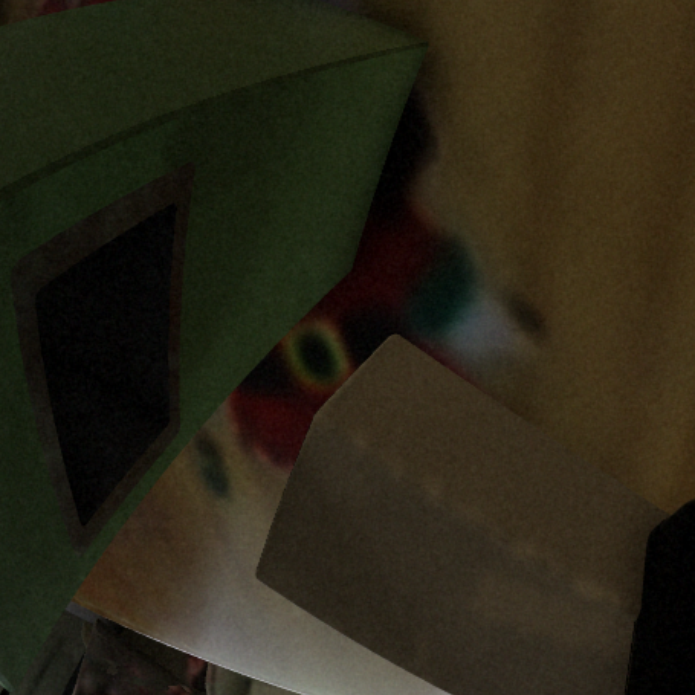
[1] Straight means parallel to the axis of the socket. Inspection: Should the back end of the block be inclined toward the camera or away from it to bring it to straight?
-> The back end should be inclined 4.0° toward the camera.
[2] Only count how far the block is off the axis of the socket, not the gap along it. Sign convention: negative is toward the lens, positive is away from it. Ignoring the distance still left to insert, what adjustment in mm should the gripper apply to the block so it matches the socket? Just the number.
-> -7.6
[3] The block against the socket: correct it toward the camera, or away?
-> toward the camera
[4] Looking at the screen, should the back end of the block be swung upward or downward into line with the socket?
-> upward
